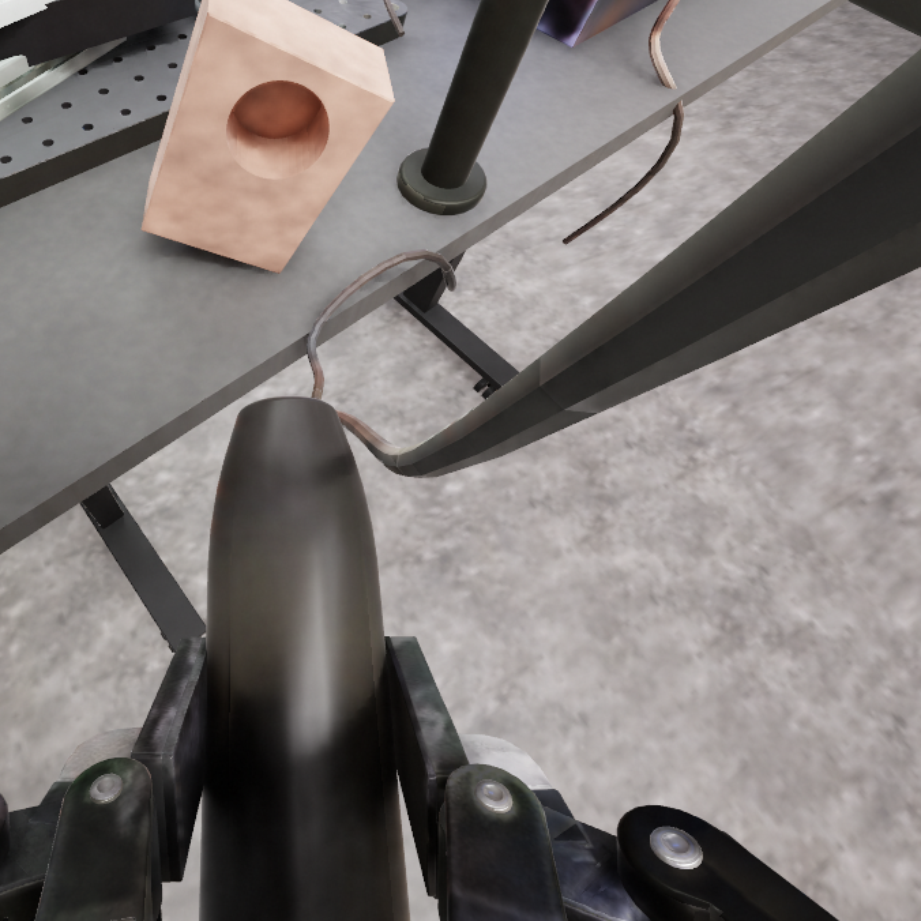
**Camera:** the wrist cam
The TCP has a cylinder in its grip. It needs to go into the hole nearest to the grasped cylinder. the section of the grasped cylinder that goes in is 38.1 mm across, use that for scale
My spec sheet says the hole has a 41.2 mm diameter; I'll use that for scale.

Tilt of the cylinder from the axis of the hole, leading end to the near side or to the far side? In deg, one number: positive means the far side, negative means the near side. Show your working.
If it were straight, the cylinder would be seen about 61° from end-on
It's seen about 71° from end-on
Its tail end leans 71 - 61 = 10° to the far side, so its leading end points to the near side
So: -10

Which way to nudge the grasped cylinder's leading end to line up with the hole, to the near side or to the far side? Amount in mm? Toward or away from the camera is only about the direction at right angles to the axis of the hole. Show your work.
Leading end at (286, 410), hole at (277, 134)
Gap along the axis ≈ 129.4 mm
Pushed straight in, it lands at (278, 114)
Its miss has a component of 19.2 px to the near side
Scale that way ≈ 2.46 px/mm
Offset = 19.2 / 2.46 = 7.8 mm
So: far side, 7.8 mm
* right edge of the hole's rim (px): (330, 130)
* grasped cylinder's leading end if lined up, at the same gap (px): (284, 424)
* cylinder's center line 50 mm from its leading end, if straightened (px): (292, 620)
